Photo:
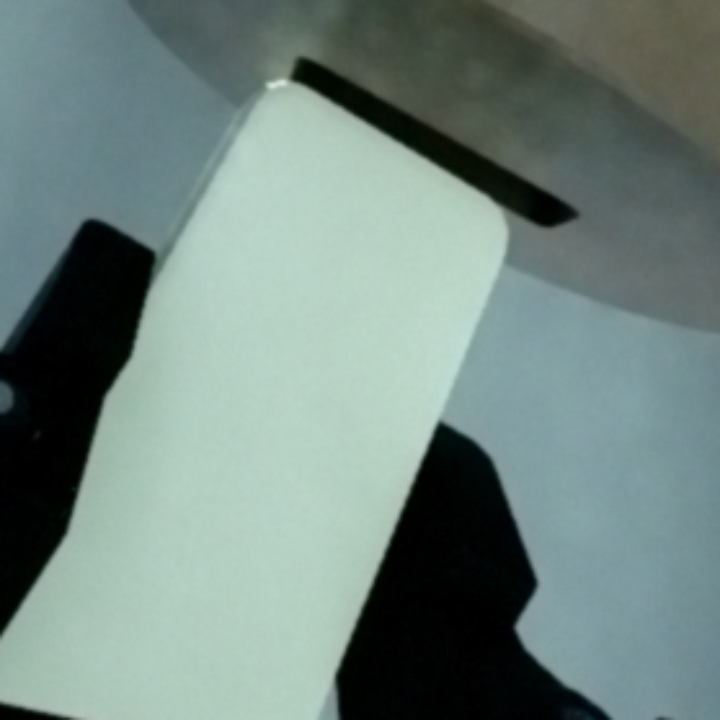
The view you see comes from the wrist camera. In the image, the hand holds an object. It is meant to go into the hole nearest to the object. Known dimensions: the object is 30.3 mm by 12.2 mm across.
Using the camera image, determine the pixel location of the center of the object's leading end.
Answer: (384, 144)

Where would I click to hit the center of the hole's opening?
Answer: (426, 144)

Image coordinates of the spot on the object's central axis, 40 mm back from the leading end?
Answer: (180, 560)

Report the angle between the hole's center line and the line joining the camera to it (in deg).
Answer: 75.6°

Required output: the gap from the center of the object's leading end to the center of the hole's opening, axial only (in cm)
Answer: 0.1 cm

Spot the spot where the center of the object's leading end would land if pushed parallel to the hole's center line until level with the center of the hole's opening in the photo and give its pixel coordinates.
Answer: (388, 137)

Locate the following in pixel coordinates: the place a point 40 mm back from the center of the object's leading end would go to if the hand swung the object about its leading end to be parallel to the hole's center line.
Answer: (178, 560)

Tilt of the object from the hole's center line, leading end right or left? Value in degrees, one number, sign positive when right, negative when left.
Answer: -0.2

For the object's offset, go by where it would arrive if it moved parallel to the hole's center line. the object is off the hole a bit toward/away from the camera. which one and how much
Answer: away, 5 mm

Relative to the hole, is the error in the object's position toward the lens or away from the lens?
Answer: Away from the lens

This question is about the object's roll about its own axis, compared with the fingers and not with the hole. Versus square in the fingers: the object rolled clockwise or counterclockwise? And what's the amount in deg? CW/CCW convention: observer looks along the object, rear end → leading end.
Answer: counterclockwise, 3.2°

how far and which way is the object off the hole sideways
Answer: 4 mm left

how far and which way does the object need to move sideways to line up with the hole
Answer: 4 mm right

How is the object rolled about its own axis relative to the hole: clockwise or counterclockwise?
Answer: clockwise

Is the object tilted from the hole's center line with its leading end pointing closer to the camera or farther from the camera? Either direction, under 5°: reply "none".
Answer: none

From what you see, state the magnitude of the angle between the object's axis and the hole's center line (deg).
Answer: 0.8°
